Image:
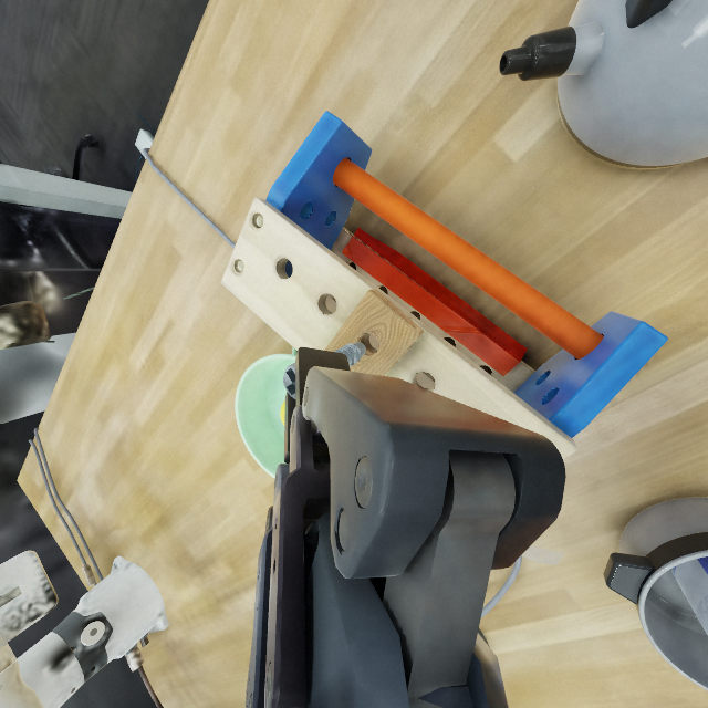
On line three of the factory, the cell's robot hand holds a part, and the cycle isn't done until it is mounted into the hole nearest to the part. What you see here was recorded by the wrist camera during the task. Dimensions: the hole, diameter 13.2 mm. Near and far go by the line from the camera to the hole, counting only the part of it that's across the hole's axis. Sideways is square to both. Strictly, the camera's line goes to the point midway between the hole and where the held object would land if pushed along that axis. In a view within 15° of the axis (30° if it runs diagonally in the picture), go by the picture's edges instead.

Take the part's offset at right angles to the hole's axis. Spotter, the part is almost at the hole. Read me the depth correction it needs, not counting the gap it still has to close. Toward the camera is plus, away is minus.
-1.7 mm

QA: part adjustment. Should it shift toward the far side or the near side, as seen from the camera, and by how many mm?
Far side, 1.7 mm

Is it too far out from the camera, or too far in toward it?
Too far in toward the camera, 1.7 mm.

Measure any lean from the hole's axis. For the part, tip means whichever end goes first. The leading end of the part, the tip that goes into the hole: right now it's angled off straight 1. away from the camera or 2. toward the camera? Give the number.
2
